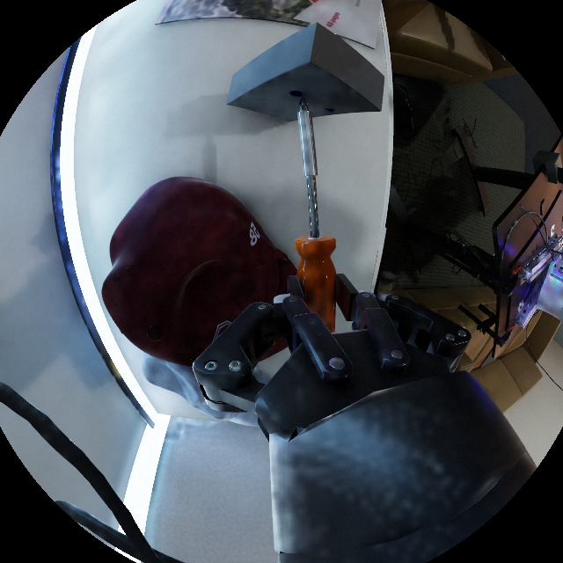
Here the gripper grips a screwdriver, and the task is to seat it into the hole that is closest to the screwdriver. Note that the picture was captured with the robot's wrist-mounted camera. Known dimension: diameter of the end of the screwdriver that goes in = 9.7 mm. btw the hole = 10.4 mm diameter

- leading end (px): (302, 97)
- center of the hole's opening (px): (297, 93)
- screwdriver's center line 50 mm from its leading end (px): (309, 162)
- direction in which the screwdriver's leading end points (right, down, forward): [-0.09, -0.92, -0.37]
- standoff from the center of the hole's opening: 3.8 mm
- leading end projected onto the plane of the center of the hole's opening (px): (303, 93)
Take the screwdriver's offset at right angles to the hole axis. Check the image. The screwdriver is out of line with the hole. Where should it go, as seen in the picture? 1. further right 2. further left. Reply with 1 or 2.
2
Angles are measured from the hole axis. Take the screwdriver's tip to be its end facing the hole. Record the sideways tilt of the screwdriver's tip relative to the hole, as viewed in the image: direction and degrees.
Left, 14°
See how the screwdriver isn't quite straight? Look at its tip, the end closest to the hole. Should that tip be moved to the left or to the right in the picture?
Right
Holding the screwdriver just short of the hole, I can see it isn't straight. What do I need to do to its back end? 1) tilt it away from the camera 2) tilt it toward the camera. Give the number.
1
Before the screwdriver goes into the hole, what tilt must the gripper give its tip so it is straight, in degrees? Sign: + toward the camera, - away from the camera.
+3°
